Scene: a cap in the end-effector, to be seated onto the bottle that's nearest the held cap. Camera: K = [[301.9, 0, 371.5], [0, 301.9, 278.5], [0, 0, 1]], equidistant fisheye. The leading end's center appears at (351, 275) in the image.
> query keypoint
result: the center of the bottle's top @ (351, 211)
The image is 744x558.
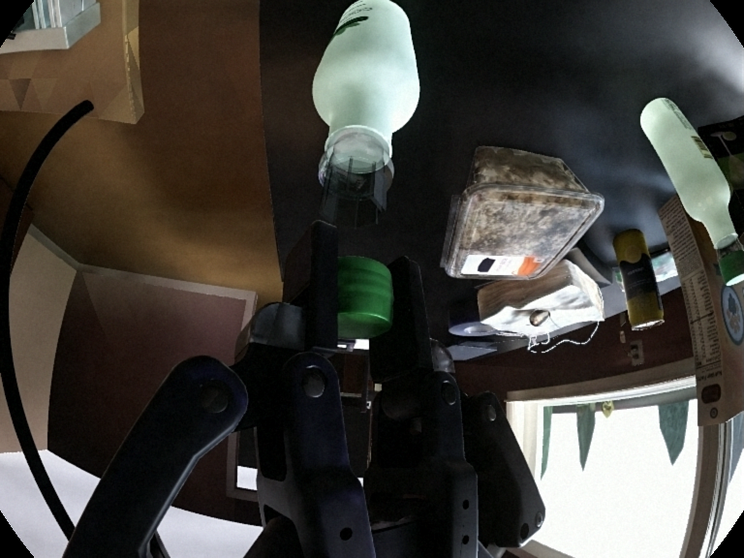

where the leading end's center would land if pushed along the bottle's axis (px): (355, 230)
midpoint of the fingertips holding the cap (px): (355, 257)

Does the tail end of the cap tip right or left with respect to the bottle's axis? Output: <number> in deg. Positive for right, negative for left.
+3
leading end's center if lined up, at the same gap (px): (346, 260)

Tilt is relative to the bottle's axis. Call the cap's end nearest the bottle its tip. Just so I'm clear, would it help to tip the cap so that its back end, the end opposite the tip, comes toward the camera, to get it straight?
No

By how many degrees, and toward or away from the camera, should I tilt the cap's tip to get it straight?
5 degrees, toward the camera.

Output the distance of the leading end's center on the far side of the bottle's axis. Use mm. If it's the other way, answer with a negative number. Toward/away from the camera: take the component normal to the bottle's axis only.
+11.2

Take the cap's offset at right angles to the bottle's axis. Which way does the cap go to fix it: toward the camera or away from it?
Toward the camera, 11.2 mm.
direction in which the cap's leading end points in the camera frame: [-0.01, -0.89, 0.47]
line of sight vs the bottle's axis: 55°
